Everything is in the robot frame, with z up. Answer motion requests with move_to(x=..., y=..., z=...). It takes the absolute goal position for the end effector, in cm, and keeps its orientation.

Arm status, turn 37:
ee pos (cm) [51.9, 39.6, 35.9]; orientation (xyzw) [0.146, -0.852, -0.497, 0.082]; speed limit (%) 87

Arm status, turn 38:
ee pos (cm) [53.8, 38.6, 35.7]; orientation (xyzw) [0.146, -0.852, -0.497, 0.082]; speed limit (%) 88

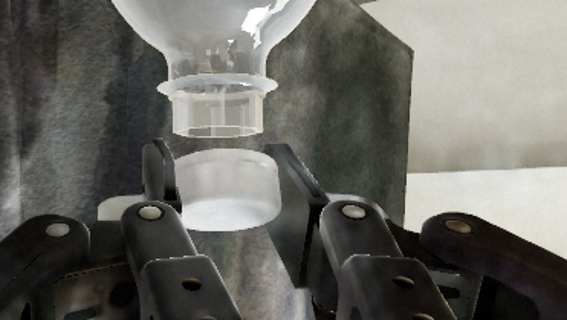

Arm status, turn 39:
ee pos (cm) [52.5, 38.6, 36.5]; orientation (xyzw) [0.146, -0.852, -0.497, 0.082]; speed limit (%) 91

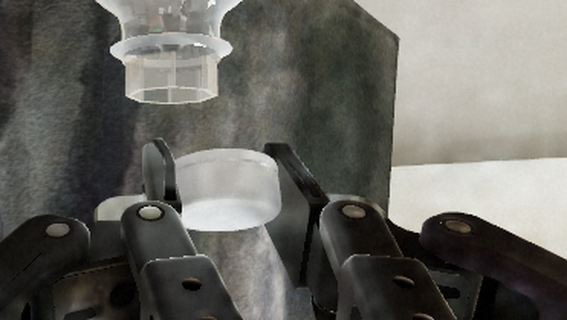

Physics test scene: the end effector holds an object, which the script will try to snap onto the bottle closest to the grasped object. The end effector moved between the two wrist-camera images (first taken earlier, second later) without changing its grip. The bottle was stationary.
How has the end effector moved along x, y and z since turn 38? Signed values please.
[-1.3, 0.0, 0.8]
